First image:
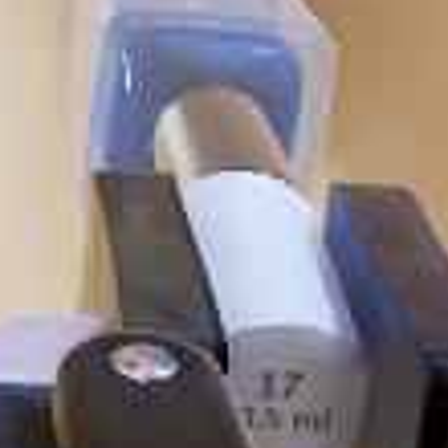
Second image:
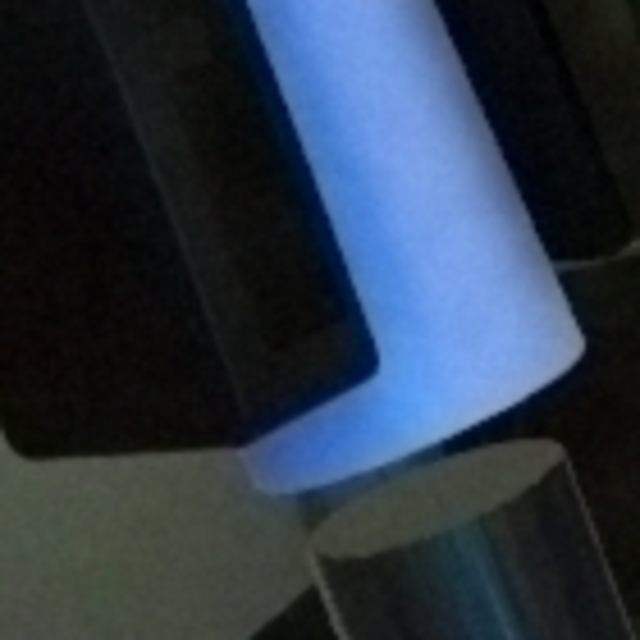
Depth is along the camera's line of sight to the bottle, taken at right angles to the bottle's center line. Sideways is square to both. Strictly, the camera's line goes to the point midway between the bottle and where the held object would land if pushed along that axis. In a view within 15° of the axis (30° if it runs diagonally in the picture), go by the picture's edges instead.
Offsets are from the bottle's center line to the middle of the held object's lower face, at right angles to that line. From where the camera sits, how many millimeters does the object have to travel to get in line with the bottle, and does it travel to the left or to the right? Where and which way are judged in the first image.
1.9 mm, to the right

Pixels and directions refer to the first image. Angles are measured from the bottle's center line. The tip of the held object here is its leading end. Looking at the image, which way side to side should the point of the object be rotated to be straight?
Left

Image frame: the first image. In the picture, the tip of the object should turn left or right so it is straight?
left

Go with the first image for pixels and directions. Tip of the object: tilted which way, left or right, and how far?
2° to the right

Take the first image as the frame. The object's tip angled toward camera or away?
toward

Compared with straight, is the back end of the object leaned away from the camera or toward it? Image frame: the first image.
Away from the camera

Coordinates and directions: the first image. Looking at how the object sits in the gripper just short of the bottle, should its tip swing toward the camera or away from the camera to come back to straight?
Its tip should swing 4° away from the camera.
